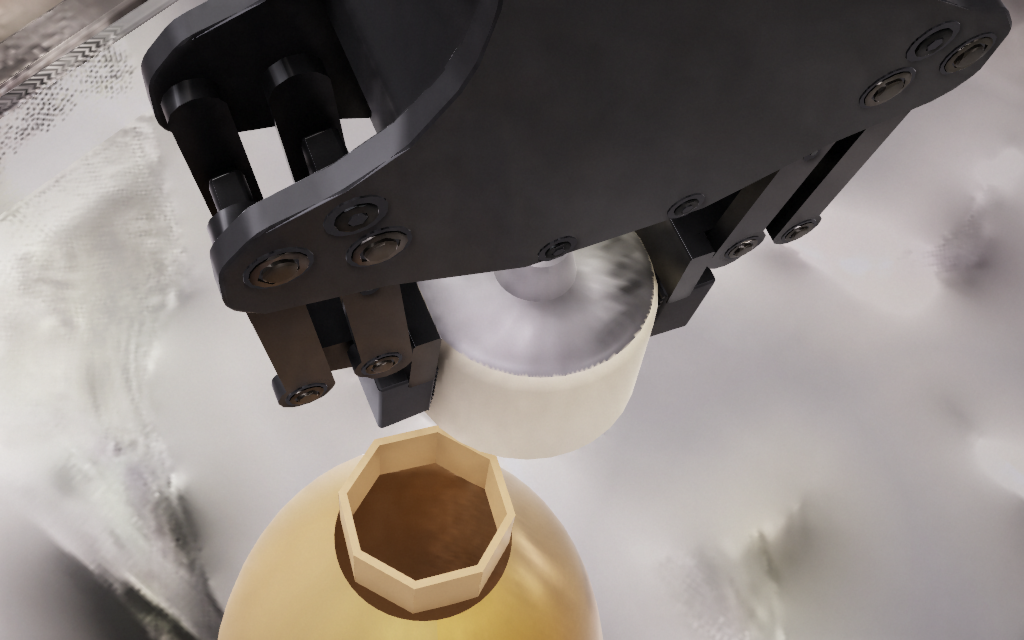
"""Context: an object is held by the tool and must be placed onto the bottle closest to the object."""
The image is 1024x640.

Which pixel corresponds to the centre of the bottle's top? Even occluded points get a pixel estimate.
[426, 503]
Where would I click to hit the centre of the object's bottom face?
[520, 359]
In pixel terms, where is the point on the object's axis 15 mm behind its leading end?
[529, 307]
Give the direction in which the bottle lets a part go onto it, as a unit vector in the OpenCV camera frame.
[-0.09, 0.54, 0.84]
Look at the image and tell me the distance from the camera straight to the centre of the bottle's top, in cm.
21.0 cm
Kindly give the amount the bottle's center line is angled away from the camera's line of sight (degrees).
24
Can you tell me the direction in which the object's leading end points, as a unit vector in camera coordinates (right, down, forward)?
[-0.08, 0.55, 0.83]
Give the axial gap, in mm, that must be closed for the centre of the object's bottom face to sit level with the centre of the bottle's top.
32.1 mm
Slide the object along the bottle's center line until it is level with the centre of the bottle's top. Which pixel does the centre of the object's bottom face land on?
[503, 448]
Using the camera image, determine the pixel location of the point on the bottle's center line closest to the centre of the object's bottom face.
[433, 419]
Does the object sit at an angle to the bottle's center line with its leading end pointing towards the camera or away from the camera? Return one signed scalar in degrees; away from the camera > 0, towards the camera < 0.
-1
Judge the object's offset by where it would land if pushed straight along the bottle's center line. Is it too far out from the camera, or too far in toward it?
Too far out from the camera, 12.7 mm.
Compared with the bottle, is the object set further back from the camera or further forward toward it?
Further back
